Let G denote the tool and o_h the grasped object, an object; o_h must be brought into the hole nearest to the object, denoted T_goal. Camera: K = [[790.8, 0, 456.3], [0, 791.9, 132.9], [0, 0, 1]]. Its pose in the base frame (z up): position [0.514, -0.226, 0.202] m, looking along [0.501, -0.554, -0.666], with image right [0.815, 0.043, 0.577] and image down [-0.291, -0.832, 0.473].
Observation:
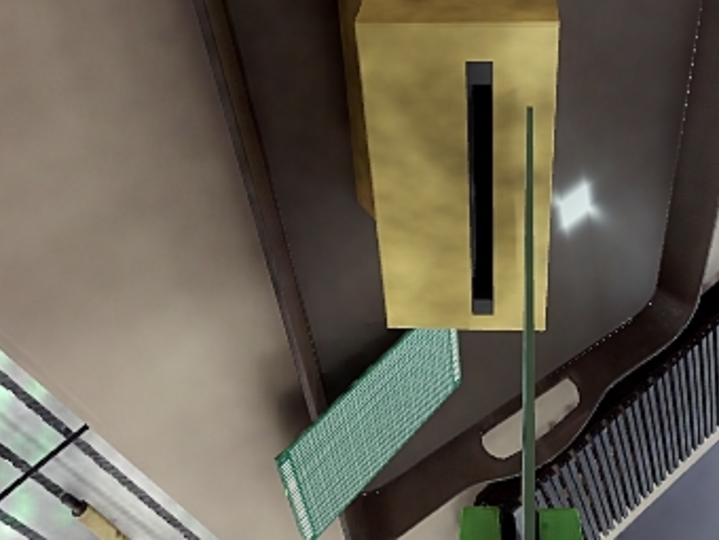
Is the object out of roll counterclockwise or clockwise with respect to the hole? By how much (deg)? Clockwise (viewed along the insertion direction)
0°

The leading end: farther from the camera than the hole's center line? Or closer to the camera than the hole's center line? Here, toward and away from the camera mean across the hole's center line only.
closer

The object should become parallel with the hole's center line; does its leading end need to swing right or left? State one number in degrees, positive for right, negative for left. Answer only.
-1

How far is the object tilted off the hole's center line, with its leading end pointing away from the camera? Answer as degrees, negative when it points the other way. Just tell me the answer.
-2

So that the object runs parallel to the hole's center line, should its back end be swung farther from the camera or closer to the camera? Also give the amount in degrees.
2° closer

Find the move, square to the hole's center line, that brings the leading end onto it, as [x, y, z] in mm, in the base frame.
[-10.8, -5.5, -8.5]

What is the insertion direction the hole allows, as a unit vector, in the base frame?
[0.62, 0.00, -0.79]

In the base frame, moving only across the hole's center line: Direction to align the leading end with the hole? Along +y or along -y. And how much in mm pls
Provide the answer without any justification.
5.5 mm -y

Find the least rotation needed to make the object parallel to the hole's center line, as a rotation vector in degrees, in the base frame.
[-2, 1, -2]
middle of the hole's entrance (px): (481, 202)
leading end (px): (527, 219)
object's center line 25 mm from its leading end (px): (527, 281)
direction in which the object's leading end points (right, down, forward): [0.07, -0.59, 0.81]
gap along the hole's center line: 13.5 mm
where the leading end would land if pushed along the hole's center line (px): (526, 190)
